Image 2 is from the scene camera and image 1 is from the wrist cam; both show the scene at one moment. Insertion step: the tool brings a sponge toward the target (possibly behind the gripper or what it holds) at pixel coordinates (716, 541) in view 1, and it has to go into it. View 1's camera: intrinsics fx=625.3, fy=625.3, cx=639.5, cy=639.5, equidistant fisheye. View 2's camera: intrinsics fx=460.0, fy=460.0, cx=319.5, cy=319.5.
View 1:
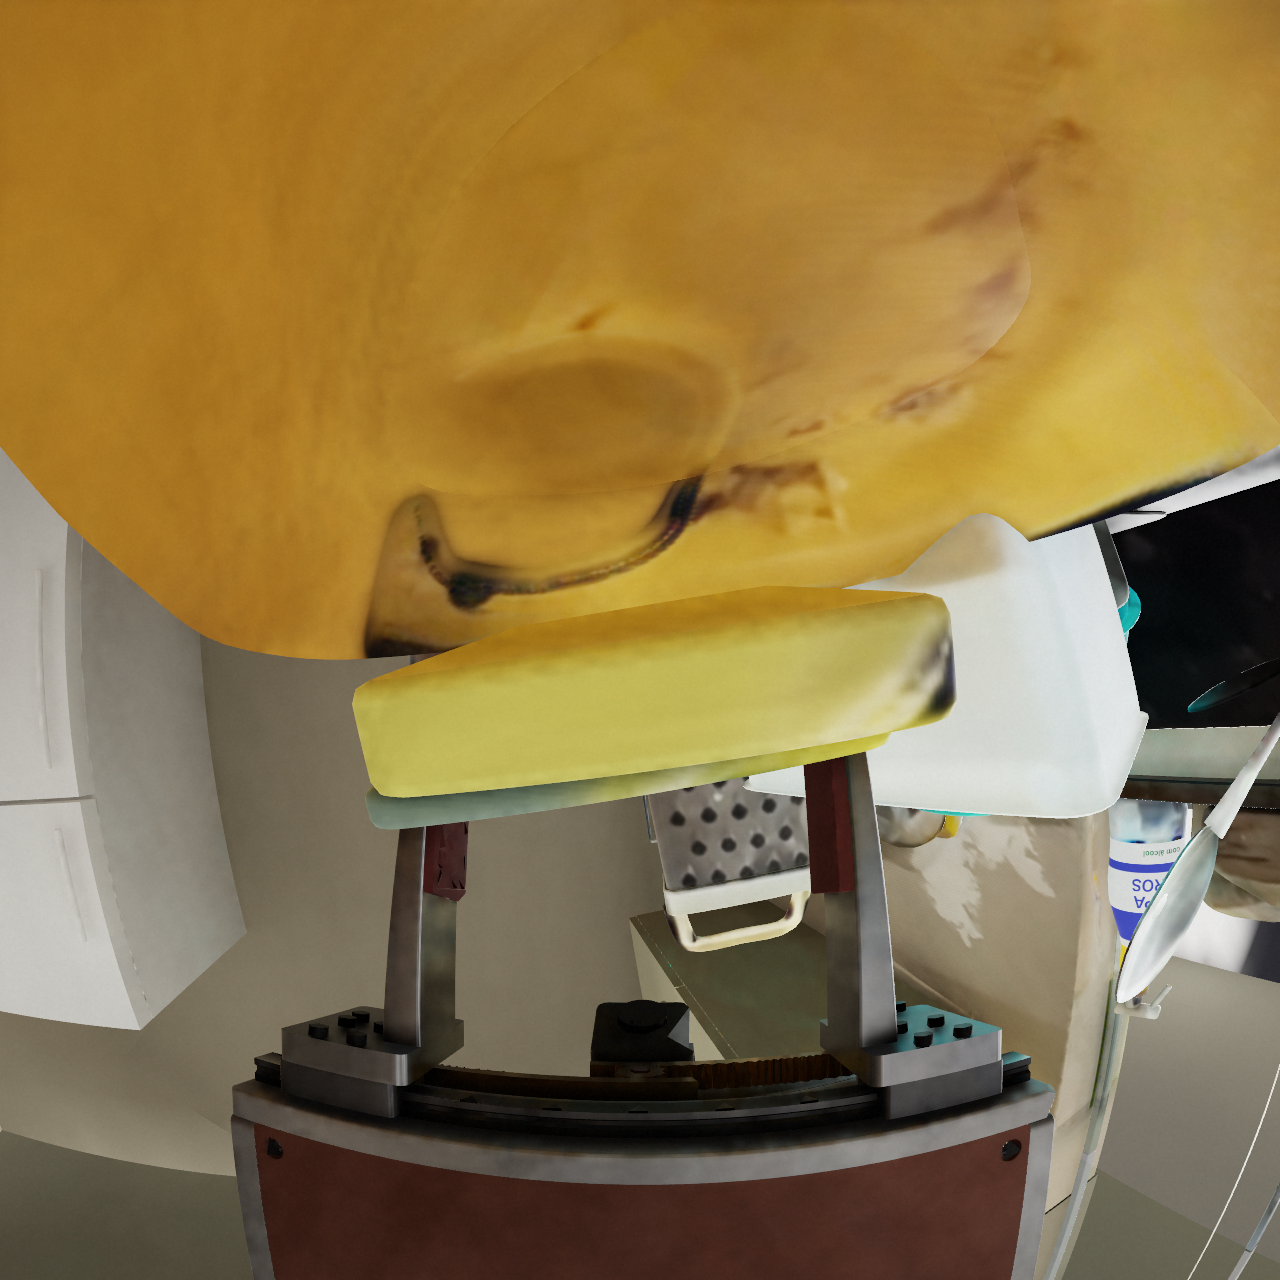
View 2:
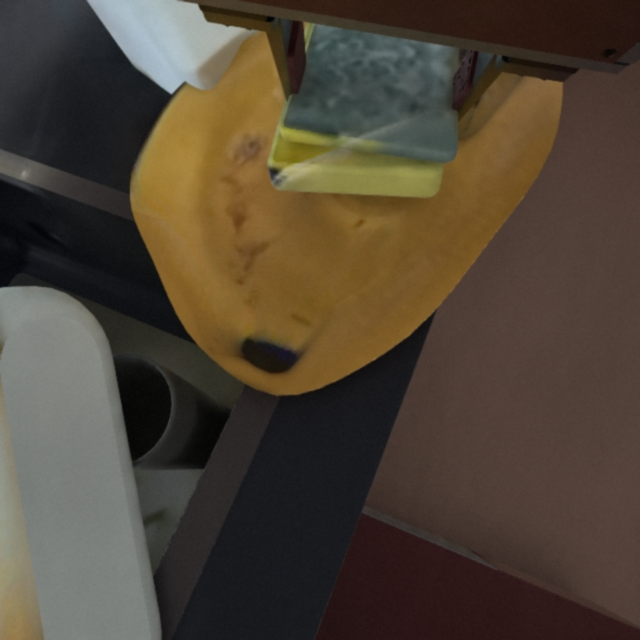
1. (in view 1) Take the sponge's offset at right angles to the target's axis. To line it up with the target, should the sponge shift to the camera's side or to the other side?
the camera's side

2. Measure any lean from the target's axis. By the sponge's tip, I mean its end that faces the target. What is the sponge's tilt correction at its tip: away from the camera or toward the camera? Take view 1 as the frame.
The tip needs 9.5° away from the camera.

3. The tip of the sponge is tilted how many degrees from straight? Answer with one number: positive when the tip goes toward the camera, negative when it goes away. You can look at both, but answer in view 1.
+9.5°
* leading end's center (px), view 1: (642, 614)
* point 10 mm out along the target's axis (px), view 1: (724, 592)
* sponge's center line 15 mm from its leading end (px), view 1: (653, 683)
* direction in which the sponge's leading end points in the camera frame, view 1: [-0.16, -0.98, -0.09]
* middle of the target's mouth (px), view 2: (334, 147)
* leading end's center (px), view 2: (366, 113)
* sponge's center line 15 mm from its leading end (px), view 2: (367, 88)
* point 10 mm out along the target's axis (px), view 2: (333, 134)
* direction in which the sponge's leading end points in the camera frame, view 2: [0.07, 0.48, 0.88]
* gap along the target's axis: 10 mm
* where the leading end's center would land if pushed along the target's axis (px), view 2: (366, 127)
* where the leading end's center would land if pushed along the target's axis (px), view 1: (635, 568)

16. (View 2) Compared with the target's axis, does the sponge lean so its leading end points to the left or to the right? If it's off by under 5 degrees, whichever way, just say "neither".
neither

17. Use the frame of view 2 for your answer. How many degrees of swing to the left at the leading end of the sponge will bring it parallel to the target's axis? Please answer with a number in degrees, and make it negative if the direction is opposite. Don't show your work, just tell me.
-0.9
